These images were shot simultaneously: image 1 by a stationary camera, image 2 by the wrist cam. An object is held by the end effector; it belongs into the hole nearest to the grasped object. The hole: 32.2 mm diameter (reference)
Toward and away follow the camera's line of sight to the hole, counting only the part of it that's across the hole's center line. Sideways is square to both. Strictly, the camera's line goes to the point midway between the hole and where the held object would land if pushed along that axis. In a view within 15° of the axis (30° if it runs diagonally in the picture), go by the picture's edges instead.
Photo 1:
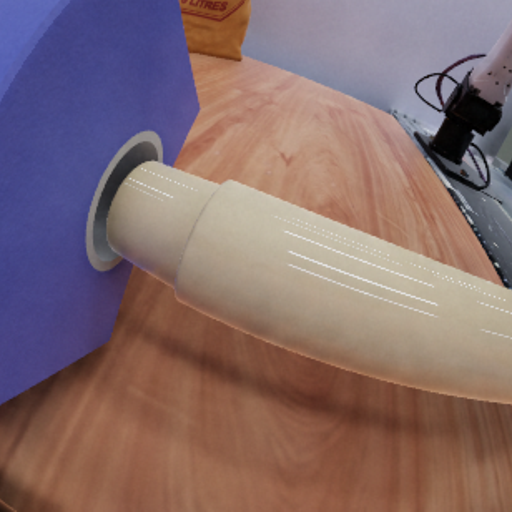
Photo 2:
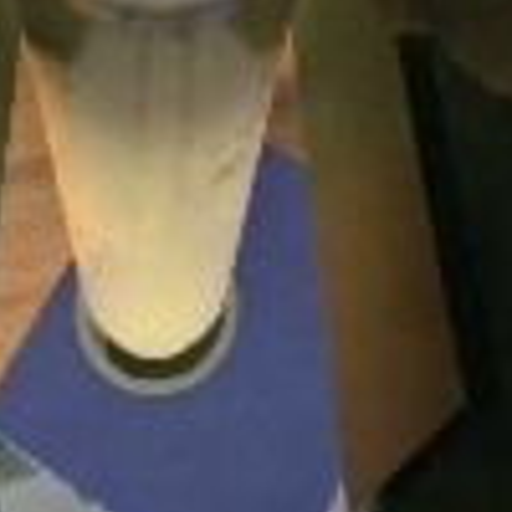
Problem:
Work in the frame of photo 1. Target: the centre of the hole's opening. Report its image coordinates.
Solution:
(128, 202)
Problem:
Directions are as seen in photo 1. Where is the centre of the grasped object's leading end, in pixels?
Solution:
(134, 206)
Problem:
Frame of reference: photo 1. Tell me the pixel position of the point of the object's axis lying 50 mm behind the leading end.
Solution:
(320, 289)
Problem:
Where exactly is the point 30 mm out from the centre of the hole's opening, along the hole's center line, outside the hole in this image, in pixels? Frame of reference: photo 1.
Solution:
(237, 247)
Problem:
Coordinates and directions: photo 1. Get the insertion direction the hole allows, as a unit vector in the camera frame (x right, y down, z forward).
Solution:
[-0.93, -0.35, -0.08]
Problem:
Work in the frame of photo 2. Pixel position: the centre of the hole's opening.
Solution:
(156, 303)
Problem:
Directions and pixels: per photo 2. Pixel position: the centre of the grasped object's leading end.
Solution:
(154, 299)
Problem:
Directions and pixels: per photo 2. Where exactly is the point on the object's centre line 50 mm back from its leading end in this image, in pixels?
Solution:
(154, 232)
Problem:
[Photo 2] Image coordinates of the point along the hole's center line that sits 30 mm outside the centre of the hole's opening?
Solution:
(141, 266)
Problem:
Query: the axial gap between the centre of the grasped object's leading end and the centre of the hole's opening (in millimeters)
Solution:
1.8 mm
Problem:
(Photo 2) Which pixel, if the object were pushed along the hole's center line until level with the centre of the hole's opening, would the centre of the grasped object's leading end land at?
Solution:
(155, 301)
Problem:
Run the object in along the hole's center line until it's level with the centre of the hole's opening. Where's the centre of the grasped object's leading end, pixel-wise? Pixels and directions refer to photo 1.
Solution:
(129, 203)
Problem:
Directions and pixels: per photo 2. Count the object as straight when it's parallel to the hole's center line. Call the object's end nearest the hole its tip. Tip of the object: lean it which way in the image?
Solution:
Right
